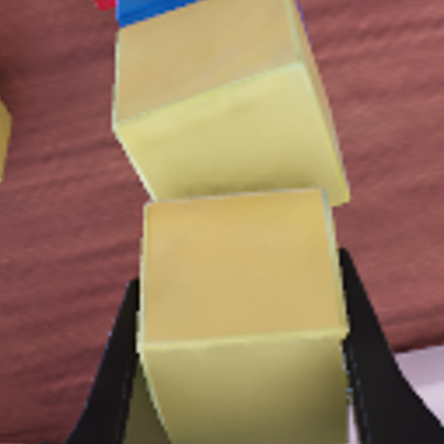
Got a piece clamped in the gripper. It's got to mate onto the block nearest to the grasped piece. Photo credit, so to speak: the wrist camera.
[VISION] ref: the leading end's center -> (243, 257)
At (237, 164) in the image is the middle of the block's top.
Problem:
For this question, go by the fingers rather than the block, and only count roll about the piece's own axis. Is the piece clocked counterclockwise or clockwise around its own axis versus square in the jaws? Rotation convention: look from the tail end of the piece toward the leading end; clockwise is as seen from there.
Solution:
Clockwise

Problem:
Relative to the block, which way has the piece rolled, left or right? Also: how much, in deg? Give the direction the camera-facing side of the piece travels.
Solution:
Right, 14°

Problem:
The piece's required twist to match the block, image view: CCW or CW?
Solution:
CCW

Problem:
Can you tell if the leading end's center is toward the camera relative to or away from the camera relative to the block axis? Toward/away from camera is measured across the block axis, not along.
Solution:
Away
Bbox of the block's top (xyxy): [108, 61, 355, 254]
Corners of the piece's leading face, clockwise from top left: (143, 199), (329, 183), (333, 308), (169, 321)
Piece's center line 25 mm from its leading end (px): (249, 379)
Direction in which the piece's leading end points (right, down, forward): [-0.03, -0.76, 0.65]
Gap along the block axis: 3.5 mm
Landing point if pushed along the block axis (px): (242, 242)
